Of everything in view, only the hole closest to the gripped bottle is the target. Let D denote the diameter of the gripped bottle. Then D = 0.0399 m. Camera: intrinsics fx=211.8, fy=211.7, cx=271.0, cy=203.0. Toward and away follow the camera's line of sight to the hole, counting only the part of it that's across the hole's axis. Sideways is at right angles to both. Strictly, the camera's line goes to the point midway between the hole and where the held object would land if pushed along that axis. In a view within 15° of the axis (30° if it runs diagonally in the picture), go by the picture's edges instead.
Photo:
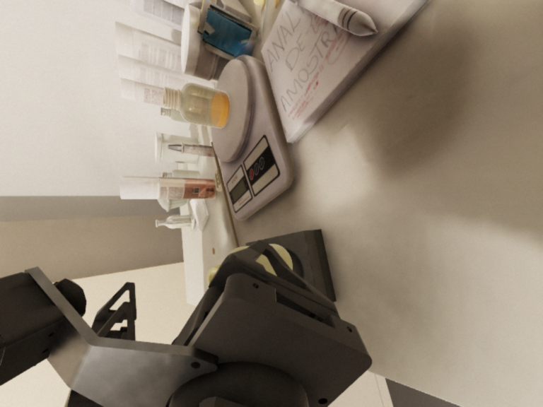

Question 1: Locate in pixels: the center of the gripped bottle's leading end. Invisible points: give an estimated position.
(275, 264)
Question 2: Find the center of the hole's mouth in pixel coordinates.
(282, 271)
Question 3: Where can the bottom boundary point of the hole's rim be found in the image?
(290, 295)
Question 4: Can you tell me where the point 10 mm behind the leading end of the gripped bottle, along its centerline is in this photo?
(269, 266)
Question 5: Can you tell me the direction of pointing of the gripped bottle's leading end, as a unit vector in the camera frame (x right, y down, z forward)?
[0.57, 0.10, 0.82]
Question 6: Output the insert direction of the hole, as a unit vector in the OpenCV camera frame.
[0.57, 0.08, 0.82]
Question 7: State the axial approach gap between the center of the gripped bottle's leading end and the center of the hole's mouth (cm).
0.6
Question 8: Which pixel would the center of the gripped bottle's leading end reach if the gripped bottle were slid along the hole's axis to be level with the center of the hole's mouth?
(278, 263)
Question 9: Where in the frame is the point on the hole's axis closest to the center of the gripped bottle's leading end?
(279, 272)
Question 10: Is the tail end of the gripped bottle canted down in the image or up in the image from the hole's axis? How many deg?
1° up
